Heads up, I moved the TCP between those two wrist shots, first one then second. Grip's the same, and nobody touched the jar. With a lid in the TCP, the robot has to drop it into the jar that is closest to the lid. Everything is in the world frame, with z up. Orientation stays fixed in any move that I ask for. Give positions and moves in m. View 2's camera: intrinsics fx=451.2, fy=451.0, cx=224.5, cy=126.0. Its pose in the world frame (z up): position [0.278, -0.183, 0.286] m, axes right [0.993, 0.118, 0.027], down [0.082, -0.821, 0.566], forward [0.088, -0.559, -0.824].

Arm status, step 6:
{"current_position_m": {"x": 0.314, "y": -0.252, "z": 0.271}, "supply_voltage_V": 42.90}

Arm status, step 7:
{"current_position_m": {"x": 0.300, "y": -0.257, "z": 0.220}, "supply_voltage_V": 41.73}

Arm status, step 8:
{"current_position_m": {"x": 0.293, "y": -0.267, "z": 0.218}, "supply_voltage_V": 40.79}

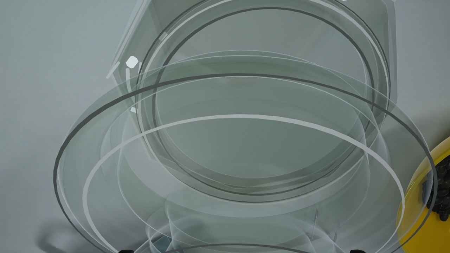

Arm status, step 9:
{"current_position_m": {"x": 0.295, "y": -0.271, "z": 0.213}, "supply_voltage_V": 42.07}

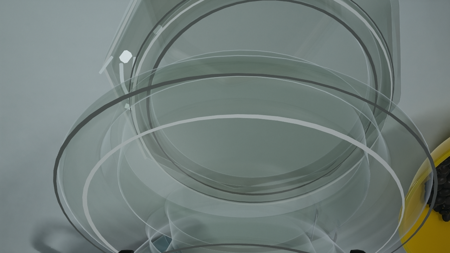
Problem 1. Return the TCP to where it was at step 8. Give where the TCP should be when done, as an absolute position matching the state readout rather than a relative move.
{"x": 0.293, "y": -0.267, "z": 0.218}
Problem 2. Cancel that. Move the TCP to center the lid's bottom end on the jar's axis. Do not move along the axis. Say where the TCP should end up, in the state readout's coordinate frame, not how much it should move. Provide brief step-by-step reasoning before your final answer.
Now at {"x": 0.295, "y": -0.271, "z": 0.213}
Move by {"x": 0.010, "y": -0.005, "z": 0.000}
x: 0.295 + 0.010 = 0.305
y: -0.271 - 0.005 = -0.276
z: 0.213 + 0.000 = 0.213
=> {"x": 0.305, "y": -0.276, "z": 0.213}
